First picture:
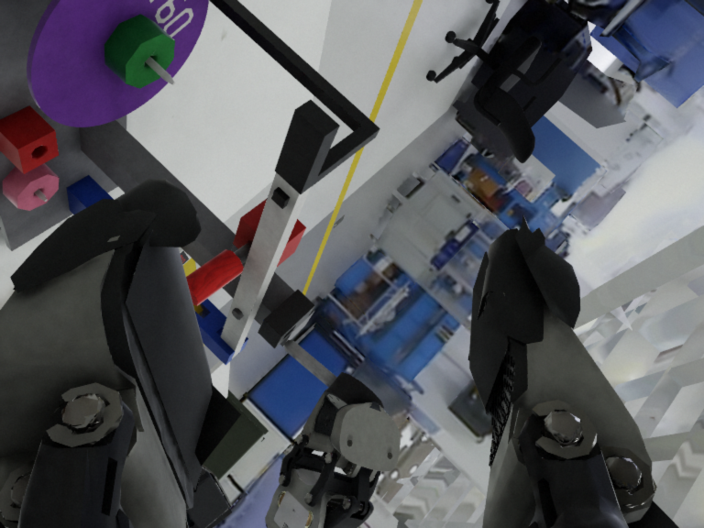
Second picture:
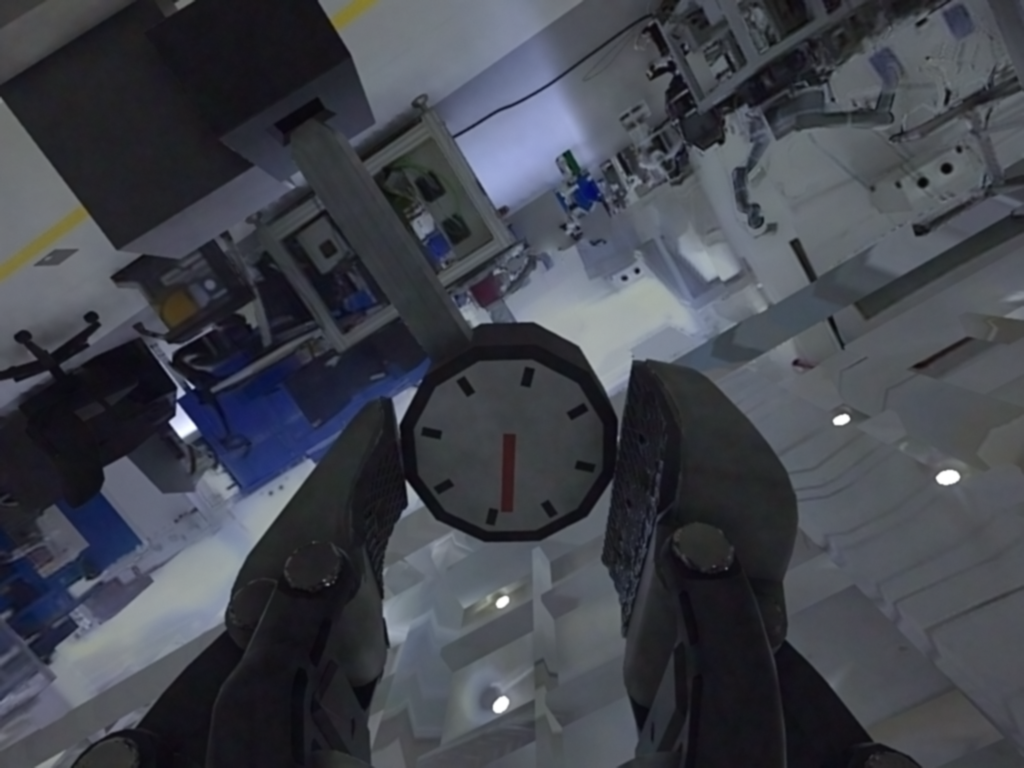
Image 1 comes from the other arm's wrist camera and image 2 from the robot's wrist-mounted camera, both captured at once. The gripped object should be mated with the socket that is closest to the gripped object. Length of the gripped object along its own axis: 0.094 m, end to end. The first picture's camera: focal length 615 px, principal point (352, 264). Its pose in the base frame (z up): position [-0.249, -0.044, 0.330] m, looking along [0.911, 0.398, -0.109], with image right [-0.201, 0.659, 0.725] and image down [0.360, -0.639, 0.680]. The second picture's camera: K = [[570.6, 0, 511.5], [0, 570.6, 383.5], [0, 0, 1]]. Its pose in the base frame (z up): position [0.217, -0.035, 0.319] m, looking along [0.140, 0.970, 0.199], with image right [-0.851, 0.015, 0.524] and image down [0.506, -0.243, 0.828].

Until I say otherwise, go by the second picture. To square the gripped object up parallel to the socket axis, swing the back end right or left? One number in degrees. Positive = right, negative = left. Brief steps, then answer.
Leading end at (305, 126)
50 mm back along its center line: (454, 348)
If it were straight, that would be at (451, 352)
The difference has a component of 4.4 px right
At about 4.85 px/mm, that's 4.4 / 4.85 = 0.9 mm
Its back end leans asin(0.9 / 50) = 1° that way, so its leading end points left
=> -1

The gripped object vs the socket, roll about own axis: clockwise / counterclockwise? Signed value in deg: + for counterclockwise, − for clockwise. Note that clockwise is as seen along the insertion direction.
12

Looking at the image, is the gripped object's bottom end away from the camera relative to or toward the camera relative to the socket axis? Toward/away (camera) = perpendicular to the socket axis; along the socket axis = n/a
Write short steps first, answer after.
The second picture: leading end at (305, 126), socket at (303, 120)
The first picture: leading end at (285, 342), socket at (289, 332)
Let g be the gap along the axis, d the offset away from the second picture's camera, and s the offset to the right in the second picture
s ≈ -0.2 mm
In the second picture it looks 1.0 mm out along the axis: 0.95 g + 0.32 d = 1.0
In the first picture it looks 8.2 mm across the axis (down is positive): -0.89 d - 0.45 s = 8.2
Solving: g = 4.1 mm, d = -9.1 mm
=> Toward

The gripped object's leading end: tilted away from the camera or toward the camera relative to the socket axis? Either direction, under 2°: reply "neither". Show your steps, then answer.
Leading end at (305, 126)
50 mm back along its center line: (454, 348)
If it were straight, that would be at (451, 352)
The difference has a component of 1.6 px away from the camera
At about 0.46 px/mm, that's 1.6 / 0.46 = 3.5 mm
Its back end leans asin(3.5 / 50) = 4° that way, so its leading end points toward the camera
=> Toward
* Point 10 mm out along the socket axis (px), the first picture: (298, 340)
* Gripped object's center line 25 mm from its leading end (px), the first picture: (309, 362)
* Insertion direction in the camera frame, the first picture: [-0.73, -0.68, 0.11]
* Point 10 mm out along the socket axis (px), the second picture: (332, 166)
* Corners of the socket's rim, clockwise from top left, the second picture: (267, 128), (323, 94), (334, 114), (284, 145)
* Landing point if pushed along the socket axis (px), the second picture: (291, 106)
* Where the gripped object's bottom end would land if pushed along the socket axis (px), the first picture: (282, 339)

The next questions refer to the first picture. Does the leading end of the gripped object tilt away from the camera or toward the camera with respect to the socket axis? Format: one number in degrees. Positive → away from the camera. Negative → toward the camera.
-1

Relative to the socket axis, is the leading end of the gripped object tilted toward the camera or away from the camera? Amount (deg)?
1° toward
